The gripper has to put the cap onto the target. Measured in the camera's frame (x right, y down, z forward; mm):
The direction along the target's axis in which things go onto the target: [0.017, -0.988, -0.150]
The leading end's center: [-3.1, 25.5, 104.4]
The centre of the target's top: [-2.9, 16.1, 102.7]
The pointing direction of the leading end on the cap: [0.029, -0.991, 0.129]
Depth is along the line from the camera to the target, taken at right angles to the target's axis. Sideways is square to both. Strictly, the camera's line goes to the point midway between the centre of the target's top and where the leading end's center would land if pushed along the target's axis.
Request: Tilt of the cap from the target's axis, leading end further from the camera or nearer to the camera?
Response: Further
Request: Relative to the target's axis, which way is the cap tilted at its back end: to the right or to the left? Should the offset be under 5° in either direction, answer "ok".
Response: ok
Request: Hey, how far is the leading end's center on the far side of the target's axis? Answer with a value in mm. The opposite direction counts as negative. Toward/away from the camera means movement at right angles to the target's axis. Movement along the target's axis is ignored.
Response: 0.3
